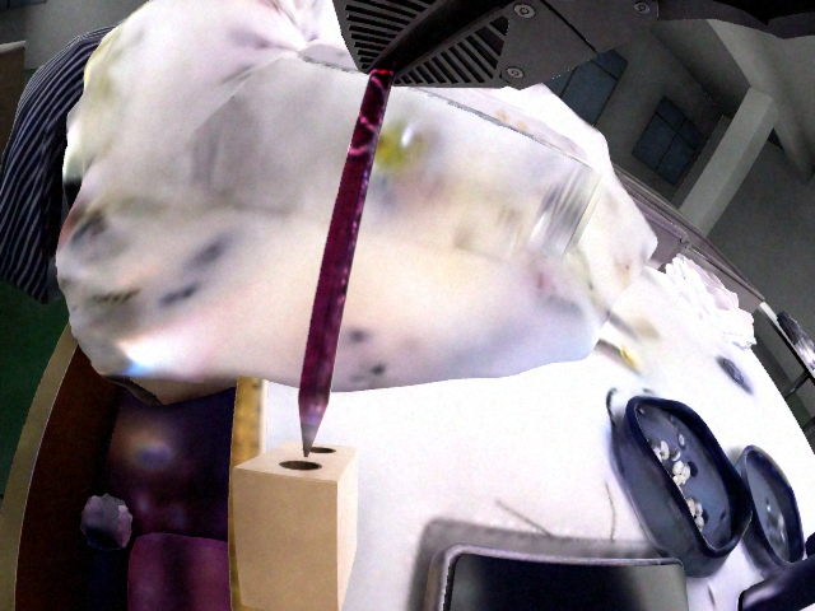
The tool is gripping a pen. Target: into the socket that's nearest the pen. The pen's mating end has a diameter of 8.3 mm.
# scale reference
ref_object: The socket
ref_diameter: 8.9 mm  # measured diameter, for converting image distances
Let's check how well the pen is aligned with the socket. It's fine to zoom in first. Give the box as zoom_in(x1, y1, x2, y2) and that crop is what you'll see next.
zoom_in(220, 390, 360, 530)
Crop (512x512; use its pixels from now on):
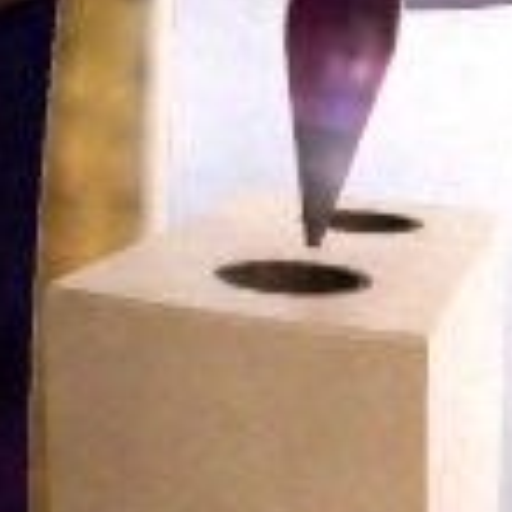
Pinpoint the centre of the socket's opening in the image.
(294, 277)
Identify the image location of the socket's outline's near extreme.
(293, 293)
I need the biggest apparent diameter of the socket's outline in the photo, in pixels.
134
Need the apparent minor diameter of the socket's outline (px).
30
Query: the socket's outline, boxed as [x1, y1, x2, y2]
[227, 262, 360, 293]
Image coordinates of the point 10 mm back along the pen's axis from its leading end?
(330, 109)
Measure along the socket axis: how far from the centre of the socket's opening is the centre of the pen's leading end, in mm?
1.0 mm
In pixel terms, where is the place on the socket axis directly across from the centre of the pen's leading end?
(294, 262)
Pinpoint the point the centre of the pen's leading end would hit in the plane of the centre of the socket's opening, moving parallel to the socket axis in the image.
(312, 260)
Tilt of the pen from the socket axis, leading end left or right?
left
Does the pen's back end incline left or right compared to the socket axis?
right
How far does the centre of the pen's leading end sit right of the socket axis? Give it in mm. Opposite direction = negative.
1.2
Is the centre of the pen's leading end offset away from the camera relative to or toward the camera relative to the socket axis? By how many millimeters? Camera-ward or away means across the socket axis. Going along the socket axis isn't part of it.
5.5 mm away
